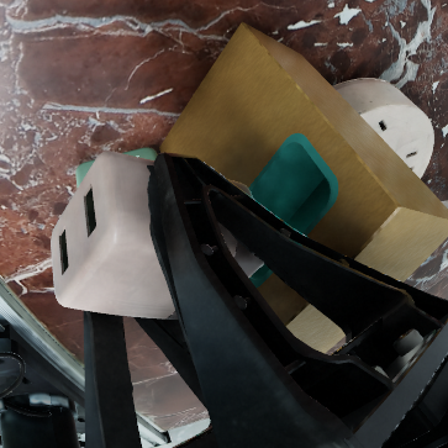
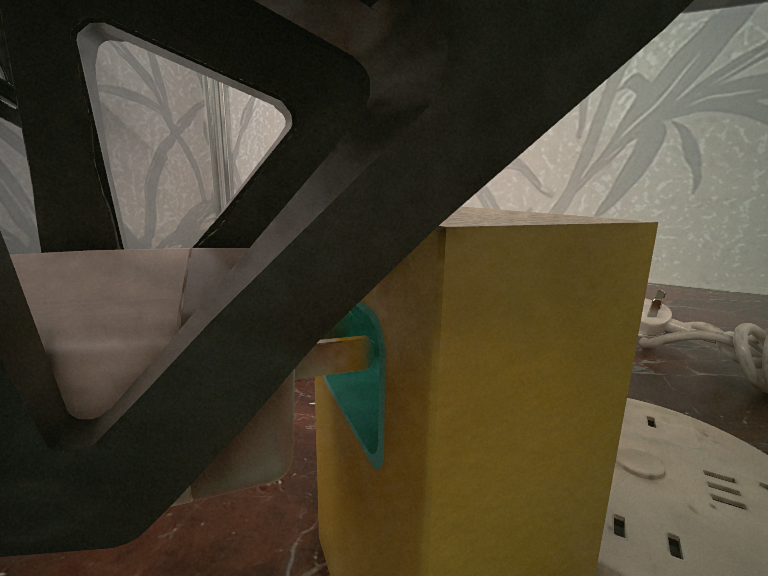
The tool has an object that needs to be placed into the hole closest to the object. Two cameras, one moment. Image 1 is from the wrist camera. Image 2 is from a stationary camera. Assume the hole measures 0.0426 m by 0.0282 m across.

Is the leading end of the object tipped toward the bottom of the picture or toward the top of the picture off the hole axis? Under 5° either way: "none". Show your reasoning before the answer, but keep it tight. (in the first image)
Leading end at [261, 259]
50 mm back along its center line: [115, 238]
If it were straight, that would be at [115, 234]
The difference has a component of 4.2 px toward the bottom of the picture
At about 3.89 px/mm, that's 4.2 / 3.89 = 1.1 mm
Its back end leans asin(1.1 / 50) = 1° that way, so its leading end points toward the top of the picture
Answer: none
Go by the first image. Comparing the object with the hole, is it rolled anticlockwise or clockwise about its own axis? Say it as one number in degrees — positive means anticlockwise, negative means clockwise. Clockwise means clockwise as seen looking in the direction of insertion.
-7
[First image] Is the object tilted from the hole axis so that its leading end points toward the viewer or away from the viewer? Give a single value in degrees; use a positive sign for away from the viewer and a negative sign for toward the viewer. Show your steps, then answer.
If it were straight, the object would be seen about 48° from end-on
It's seen about 47° from end-on
Its back end leans 48 - 47 = 1° toward the viewer, so its leading end points away from the viewer
Answer: 1
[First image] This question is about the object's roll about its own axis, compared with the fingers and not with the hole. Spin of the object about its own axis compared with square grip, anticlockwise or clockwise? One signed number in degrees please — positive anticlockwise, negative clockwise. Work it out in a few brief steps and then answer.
Across its leading end, its midline runs from [258, 251] to [265, 267]
Square in the fingers, that would run from [258, 251] to [265, 266]
So it's rolled about 2° clockwise
Answer: -2
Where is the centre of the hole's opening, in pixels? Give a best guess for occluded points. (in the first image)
[273, 211]
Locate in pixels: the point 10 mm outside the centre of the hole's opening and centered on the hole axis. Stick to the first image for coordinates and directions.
[250, 206]
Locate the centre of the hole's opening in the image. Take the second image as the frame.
[344, 354]
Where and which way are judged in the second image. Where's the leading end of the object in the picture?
[361, 336]
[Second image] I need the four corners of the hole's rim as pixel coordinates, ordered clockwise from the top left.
[320, 275], [379, 325], [377, 468], [322, 372]
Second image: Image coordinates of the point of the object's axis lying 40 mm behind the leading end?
[115, 360]
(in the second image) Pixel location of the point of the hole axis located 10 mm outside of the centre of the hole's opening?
[299, 361]
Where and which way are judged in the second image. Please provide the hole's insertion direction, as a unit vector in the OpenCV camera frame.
[0.92, -0.08, 0.37]
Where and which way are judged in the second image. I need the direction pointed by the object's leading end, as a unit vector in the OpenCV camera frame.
[0.92, -0.05, 0.38]
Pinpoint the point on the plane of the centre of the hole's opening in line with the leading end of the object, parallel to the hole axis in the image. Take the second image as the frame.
[362, 335]
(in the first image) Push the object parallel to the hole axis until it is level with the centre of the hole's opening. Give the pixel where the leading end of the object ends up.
[262, 259]
